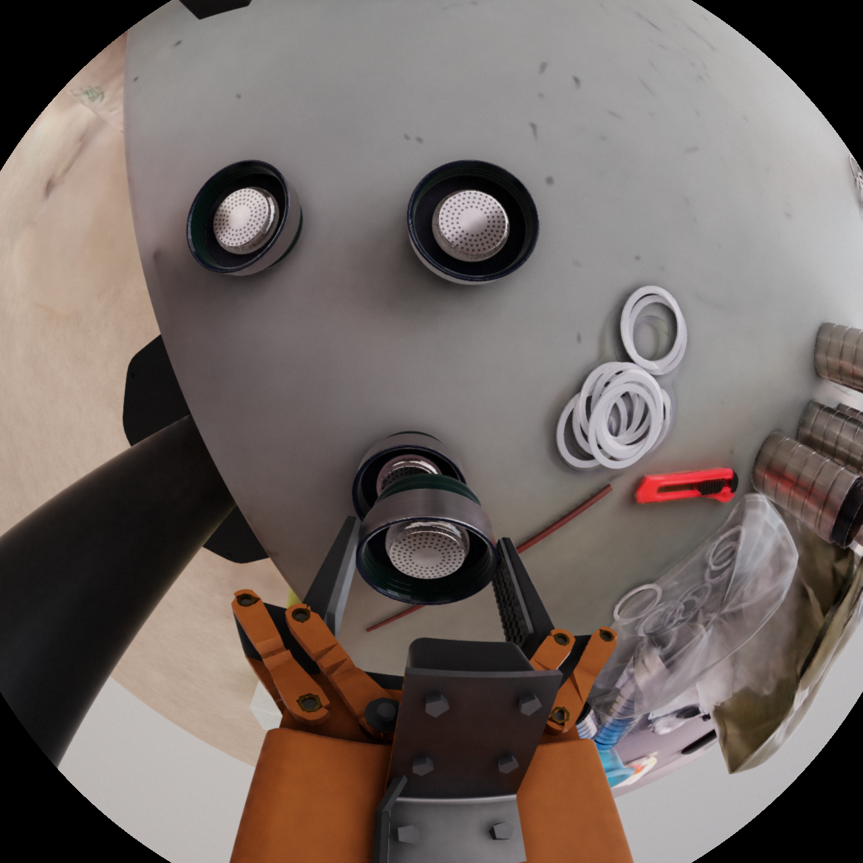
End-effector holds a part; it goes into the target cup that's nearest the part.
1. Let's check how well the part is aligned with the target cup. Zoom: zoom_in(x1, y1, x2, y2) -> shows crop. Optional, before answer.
zoom_in(310, 380, 540, 610)
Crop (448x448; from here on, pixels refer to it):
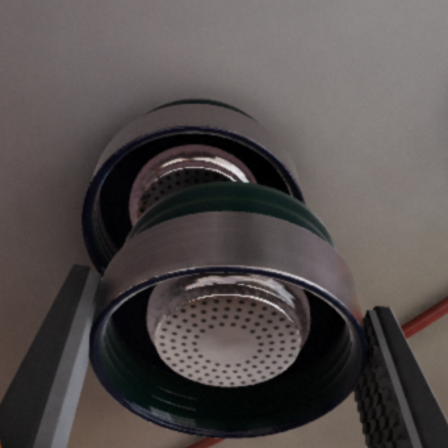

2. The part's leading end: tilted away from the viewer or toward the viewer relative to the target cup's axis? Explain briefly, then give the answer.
If it were straight, the part would be seen about 33° from end-on
It's seen about 43° from end-on
Its rear end leans 43 - 33 = 10° away from the viewer, so its leading end points toward the viewer
Answer: toward

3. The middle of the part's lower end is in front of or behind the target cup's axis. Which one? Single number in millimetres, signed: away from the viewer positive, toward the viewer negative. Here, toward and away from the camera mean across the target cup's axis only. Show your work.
Leading end at (230, 264), target cup at (194, 231)
Gap along the axis ≈ 13.7 mm
Pushed straight in, it lands at (229, 239)
Its miss has a component of 7.5 px away from the viewer
Scale that way ≈ 2.86 px/mm
Offset = 7.5 / 2.86 = 2.6 mm
Answer: 2.6
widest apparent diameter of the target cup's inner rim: 214 px
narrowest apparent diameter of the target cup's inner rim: 184 px
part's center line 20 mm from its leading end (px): (228, 316)
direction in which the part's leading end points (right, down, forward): [0.01, -0.49, 0.87]
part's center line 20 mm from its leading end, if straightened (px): (231, 305)
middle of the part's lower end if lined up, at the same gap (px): (193, 256)
